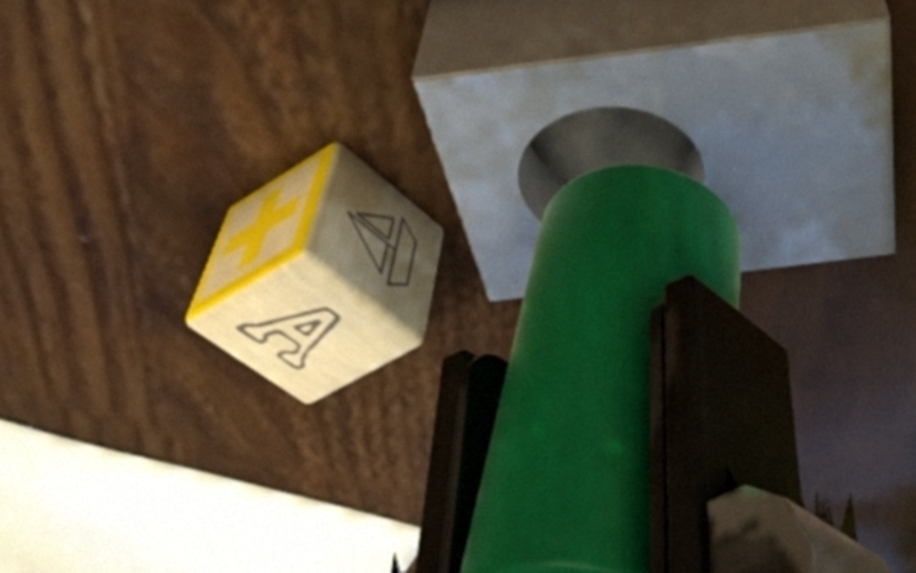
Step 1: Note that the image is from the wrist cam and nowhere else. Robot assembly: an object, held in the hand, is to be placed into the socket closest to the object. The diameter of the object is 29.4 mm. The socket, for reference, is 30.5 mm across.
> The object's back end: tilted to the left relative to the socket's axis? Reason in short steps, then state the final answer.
Leading end at (641, 235)
50 mm back along its center line: (598, 558)
If it were straight, that would be at (645, 554)
The difference has a component of 46.6 px to the left
At about 8.94 px/mm, that's 46.6 / 8.94 = 5.2 mm
Its back end leans asin(5.2 / 50) = 6° that way, so its leading end points to the right
Answer: yes
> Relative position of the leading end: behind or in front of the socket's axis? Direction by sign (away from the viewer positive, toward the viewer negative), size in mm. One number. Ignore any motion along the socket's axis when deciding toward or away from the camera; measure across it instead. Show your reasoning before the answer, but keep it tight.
Leading end at (641, 235), socket at (611, 179)
Gap along the axis ≈ 19.4 mm
Pushed straight in, it lands at (640, 148)
Its miss has a component of 30.8 px toward the viewer
Scale that way ≈ 4.64 px/mm
Offset = 30.8 / 4.64 = 6.6 mm
Answer: -6.6
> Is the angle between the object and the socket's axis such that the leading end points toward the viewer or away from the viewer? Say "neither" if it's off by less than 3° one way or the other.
neither
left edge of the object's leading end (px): (541, 227)
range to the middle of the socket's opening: 18.6 cm
